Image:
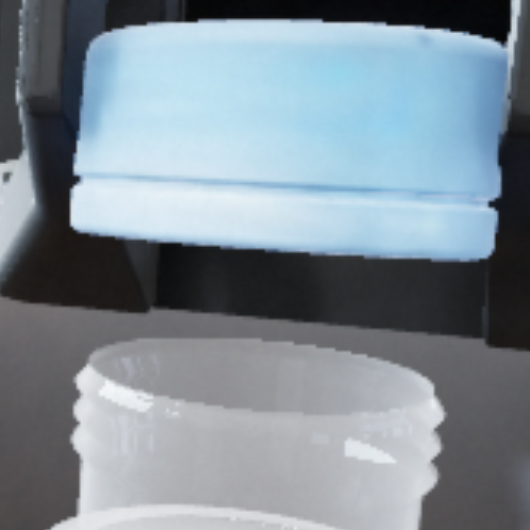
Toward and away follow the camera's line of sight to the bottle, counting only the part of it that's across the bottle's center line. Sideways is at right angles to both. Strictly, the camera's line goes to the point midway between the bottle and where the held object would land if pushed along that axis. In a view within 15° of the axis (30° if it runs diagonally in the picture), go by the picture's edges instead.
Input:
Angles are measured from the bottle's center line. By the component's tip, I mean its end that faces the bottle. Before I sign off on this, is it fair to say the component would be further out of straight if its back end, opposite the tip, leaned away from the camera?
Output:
Yes
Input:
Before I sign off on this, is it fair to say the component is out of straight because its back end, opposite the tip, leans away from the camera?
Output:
Yes
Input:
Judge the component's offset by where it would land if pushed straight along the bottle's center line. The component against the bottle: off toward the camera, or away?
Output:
away
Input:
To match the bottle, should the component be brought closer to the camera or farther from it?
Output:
Closer
